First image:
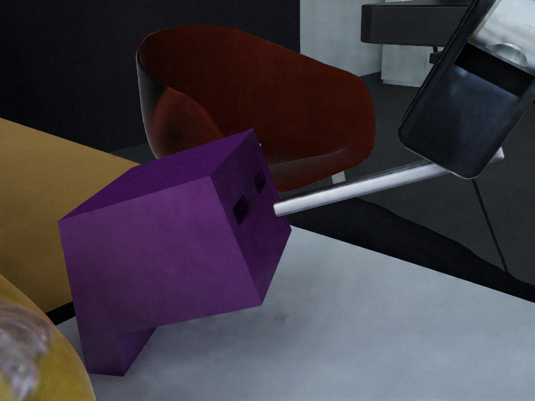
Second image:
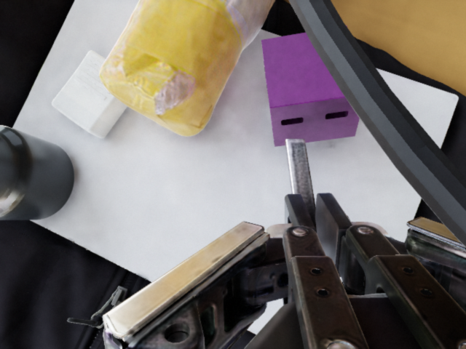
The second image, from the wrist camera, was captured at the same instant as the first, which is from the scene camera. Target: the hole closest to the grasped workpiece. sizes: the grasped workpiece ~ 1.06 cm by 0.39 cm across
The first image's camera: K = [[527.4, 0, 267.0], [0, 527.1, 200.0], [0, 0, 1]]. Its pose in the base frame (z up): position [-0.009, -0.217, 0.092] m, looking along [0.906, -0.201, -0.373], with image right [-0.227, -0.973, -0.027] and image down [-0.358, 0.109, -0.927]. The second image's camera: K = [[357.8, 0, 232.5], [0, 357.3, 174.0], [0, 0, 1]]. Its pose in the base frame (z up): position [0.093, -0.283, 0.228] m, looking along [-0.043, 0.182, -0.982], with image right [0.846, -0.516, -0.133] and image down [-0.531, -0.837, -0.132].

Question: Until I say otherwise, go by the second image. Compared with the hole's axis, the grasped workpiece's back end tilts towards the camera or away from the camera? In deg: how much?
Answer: 0°

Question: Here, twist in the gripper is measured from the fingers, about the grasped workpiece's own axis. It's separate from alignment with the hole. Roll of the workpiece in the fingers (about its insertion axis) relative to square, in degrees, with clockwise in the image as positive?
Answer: 5°

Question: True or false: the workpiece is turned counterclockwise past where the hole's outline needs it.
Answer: False

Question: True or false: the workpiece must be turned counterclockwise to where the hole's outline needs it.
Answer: True

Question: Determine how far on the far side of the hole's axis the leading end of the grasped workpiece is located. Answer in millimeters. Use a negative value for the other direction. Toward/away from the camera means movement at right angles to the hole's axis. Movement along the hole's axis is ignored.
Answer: 2
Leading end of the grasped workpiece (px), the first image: (278, 207)
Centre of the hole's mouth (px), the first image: (241, 209)
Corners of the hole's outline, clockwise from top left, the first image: (243, 193), (249, 209), (239, 227), (232, 209)
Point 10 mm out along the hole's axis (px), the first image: (273, 201)
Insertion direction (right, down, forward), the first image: [-0.92, 0.25, 0.32]
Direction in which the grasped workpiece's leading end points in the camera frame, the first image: [-0.91, 0.24, 0.33]
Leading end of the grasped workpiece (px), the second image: (294, 139)
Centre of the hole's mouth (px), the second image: (292, 121)
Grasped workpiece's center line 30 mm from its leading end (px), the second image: (301, 190)
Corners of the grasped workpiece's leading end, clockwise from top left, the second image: (285, 137), (305, 137), (303, 141), (284, 141)
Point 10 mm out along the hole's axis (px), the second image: (294, 136)
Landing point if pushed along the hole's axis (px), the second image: (292, 123)
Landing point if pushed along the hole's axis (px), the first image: (243, 216)

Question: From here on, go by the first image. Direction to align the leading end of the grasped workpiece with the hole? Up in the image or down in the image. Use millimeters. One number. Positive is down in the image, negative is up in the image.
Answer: -2

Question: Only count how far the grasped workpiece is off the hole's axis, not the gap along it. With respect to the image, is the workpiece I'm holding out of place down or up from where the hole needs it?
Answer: down
